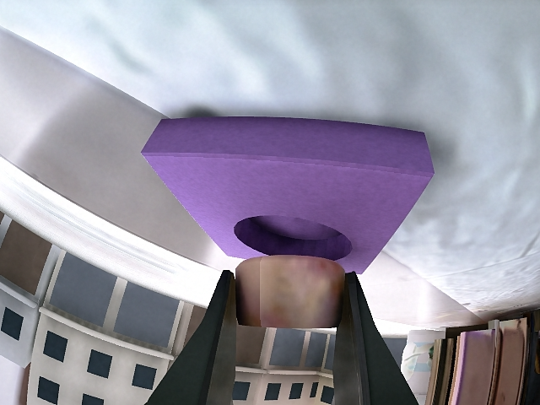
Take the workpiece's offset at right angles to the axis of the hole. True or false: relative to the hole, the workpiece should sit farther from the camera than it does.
False
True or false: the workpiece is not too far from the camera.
False
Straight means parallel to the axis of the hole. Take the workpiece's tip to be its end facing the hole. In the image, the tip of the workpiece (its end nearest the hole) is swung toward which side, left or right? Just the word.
left
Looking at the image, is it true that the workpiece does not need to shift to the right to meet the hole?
Yes
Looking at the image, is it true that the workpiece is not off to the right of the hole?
No
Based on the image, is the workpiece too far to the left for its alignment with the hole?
No
